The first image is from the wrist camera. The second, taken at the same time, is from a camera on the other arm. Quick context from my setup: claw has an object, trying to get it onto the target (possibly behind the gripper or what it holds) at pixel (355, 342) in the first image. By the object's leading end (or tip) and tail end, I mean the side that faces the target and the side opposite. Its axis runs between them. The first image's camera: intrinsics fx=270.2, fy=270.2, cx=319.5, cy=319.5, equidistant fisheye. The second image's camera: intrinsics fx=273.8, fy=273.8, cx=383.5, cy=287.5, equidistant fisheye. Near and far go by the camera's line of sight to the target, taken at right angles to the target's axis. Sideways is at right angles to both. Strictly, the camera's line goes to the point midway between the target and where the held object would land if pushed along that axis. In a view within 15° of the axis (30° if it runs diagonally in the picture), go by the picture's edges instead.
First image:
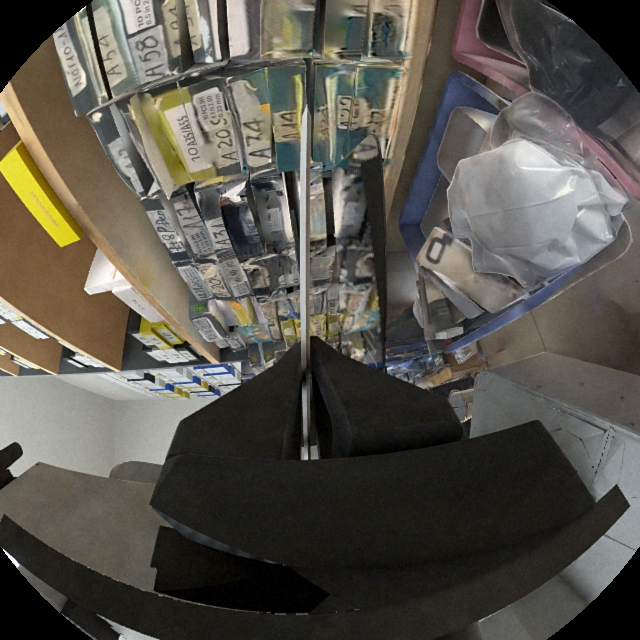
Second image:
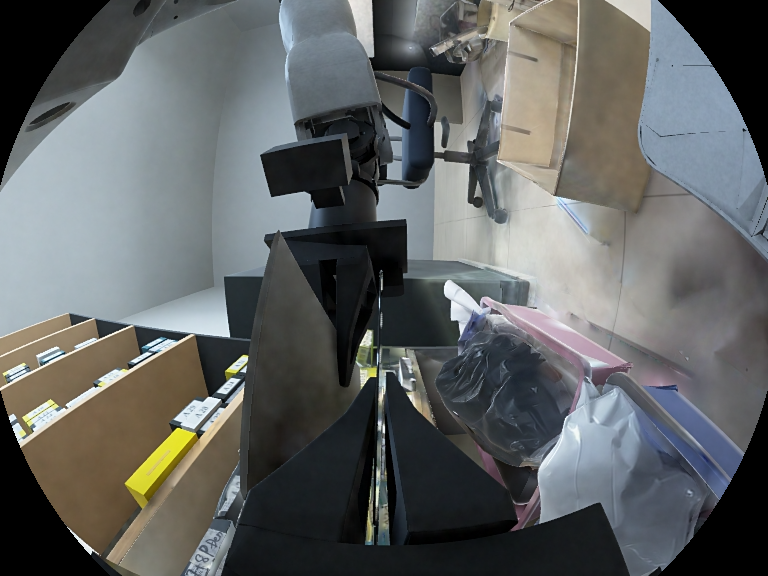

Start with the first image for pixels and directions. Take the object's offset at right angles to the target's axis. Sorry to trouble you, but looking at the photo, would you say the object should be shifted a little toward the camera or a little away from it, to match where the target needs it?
away
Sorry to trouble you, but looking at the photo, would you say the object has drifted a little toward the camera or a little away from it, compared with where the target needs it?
toward
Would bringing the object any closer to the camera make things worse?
Yes
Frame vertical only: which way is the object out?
Toward the bottom
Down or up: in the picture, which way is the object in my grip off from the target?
down
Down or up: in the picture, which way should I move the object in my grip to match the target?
up
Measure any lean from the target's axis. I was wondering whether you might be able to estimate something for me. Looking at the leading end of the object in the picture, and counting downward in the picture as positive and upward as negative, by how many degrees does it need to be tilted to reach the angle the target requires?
-6.2°
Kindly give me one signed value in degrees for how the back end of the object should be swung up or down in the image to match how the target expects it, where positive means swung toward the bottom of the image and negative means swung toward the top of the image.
+6.2°
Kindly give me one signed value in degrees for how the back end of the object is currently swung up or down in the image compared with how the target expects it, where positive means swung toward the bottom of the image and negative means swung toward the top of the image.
-6.2°
